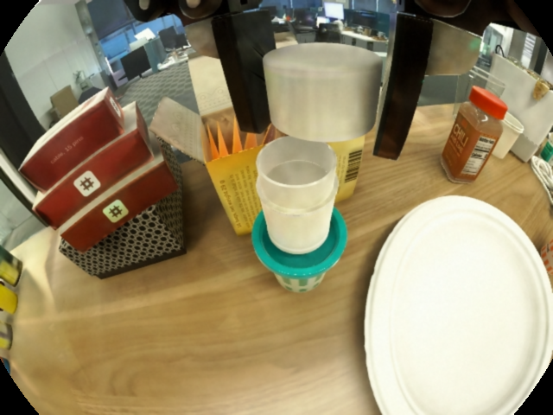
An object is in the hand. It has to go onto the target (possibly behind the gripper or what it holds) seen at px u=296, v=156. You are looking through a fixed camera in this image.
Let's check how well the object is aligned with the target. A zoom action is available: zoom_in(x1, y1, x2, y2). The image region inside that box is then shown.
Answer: zoom_in(220, 20, 450, 250)
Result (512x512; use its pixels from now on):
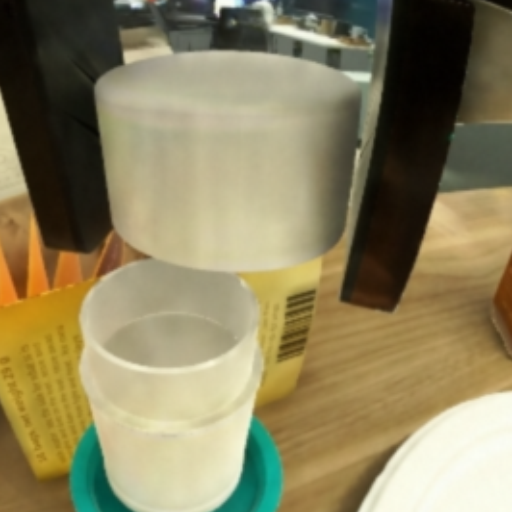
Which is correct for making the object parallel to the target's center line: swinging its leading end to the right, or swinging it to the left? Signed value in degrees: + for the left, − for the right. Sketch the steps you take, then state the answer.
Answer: Leading end at [228, 206]
20 mm back along its center line: [226, 67]
If it were straight, that would be at [228, 67]
The difference has a component of 1.9 px to the left
At about 8.38 px/mm, that's 1.9 / 8.38 = 0.2 mm
Its upper end leans asin(0.2 / 20) = 1° that way, so its leading end points to the right
Answer: 1
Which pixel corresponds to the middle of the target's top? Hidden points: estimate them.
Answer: [168, 304]
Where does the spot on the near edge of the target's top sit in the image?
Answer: [164, 371]
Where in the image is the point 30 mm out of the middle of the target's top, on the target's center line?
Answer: [156, 127]
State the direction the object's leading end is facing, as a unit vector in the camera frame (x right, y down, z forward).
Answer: [0.12, 0.61, 0.78]
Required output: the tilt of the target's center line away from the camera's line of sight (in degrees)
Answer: 51
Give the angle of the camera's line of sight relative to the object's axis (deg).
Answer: 63
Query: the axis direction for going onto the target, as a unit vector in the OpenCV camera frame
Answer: [0.10, 0.61, 0.79]
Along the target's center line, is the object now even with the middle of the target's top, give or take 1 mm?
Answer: no
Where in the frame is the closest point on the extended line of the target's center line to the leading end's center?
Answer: [162, 207]
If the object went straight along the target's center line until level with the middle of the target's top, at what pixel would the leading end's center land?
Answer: [225, 305]
